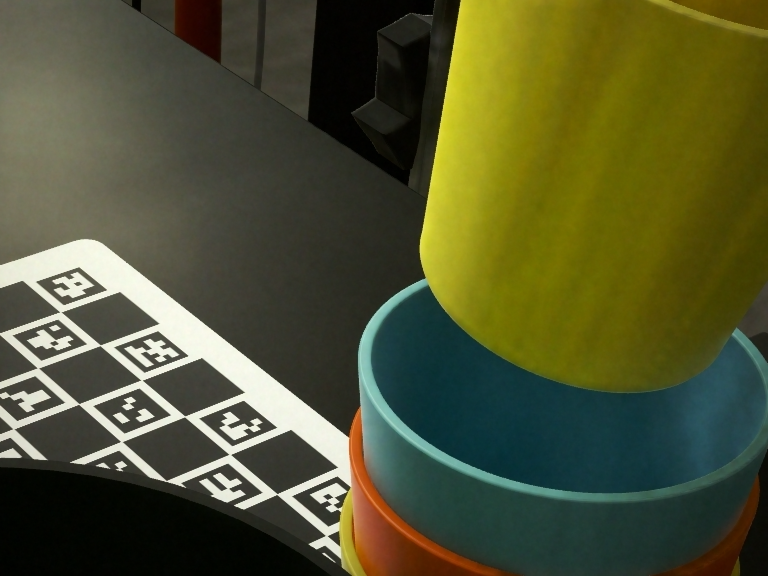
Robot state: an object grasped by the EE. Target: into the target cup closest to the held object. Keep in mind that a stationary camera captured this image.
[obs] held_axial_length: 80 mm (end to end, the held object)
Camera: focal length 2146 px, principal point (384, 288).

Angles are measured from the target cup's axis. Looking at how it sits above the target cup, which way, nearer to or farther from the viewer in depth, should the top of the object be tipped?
Away from the viewer
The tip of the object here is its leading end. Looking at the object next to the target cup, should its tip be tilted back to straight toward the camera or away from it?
Its tip should be tilted back toward the camera.
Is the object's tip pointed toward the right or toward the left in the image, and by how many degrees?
Toward the left, 10°
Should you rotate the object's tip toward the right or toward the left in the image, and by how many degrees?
Toward the right, 10°
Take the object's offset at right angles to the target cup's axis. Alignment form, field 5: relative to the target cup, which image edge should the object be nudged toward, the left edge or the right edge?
Right edge
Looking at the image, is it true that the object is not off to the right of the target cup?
Yes
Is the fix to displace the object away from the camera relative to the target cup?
No
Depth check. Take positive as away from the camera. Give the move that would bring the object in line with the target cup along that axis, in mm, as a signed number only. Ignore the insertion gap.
-2.8
